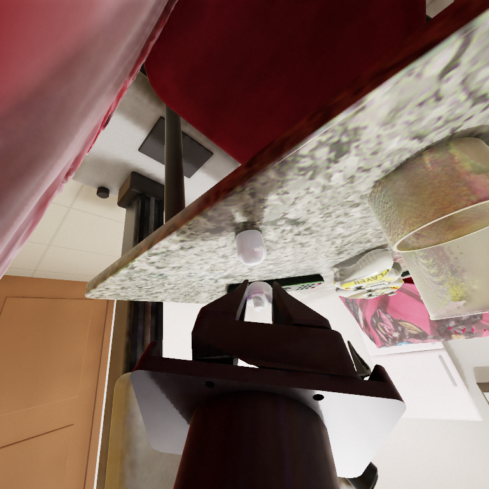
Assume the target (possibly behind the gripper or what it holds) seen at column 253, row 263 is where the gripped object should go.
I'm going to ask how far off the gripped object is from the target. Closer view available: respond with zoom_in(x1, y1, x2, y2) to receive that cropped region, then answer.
zoom_in(190, 240, 290, 340)
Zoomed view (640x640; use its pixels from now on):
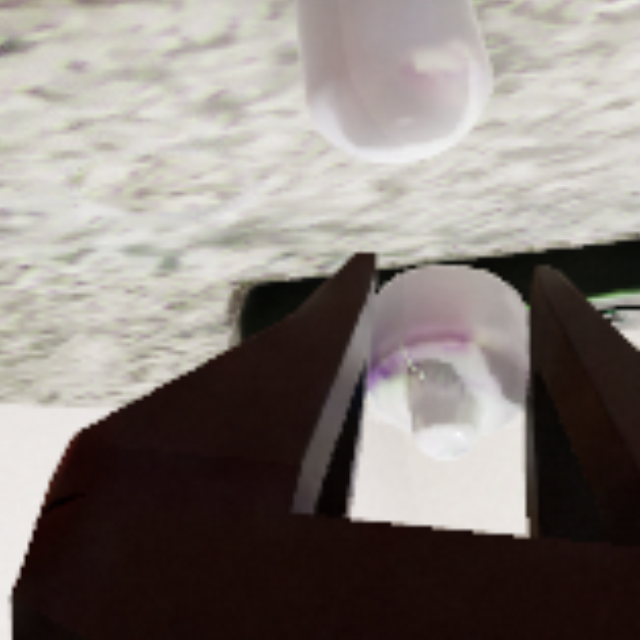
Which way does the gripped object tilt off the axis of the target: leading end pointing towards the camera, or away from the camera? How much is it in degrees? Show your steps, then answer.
If it were straight, the gripped object would be seen about 77° from end-on
It's seen about 49° from end-on
Its tail end leans 77 - 49 = 28° towards the camera, so its leading end points away from the camera
Answer: 28° away
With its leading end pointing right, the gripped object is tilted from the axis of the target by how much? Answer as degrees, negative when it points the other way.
+10
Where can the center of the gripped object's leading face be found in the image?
(449, 317)
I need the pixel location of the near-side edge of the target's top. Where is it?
(406, 127)
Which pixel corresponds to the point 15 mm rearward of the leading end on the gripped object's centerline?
(446, 405)
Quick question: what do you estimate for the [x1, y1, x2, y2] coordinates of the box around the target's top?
[356, 124, 464, 167]
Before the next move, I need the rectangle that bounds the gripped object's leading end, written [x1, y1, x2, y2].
[368, 261, 530, 369]
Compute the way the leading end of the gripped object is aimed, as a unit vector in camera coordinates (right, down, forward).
[0.08, -0.60, 0.80]
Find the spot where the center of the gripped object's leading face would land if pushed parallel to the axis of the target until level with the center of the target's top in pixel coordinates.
(411, 134)
